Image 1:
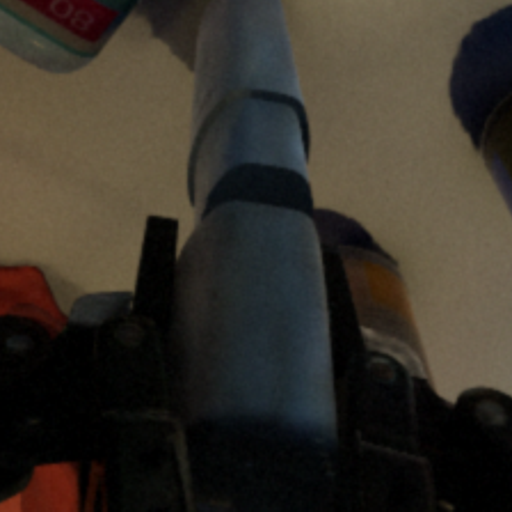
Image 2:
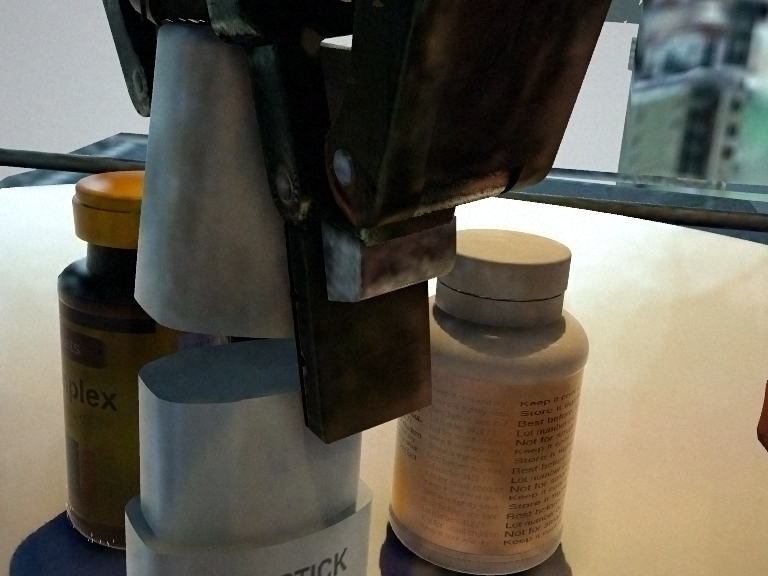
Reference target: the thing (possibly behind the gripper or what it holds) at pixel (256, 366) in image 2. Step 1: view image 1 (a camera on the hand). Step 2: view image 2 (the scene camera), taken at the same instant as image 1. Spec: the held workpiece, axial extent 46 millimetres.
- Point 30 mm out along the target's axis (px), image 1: [257, 347]

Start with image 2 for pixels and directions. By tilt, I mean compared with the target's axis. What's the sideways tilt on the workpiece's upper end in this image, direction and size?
Right, 5°

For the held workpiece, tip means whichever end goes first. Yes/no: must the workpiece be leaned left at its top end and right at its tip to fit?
yes

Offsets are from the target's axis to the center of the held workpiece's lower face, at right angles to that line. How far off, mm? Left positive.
-2.4 mm

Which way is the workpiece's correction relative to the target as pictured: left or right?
Left
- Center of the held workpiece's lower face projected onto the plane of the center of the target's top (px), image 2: [270, 368]
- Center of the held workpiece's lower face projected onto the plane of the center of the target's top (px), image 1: [242, 243]
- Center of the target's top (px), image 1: [251, 238]
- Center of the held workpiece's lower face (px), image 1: [244, 281]
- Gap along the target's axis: 11.5 mm
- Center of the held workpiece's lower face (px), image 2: [271, 307]
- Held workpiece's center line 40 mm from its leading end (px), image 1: [241, 473]
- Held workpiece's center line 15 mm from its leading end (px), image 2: [282, 223]

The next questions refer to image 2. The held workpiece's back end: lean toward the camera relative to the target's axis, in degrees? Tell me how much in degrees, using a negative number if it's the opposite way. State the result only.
-1

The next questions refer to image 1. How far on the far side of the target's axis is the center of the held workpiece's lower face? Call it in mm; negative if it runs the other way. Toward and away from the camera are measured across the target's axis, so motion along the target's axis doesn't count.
1.5

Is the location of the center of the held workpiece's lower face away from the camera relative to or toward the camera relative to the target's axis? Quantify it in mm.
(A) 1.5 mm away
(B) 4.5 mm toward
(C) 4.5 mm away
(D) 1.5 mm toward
A
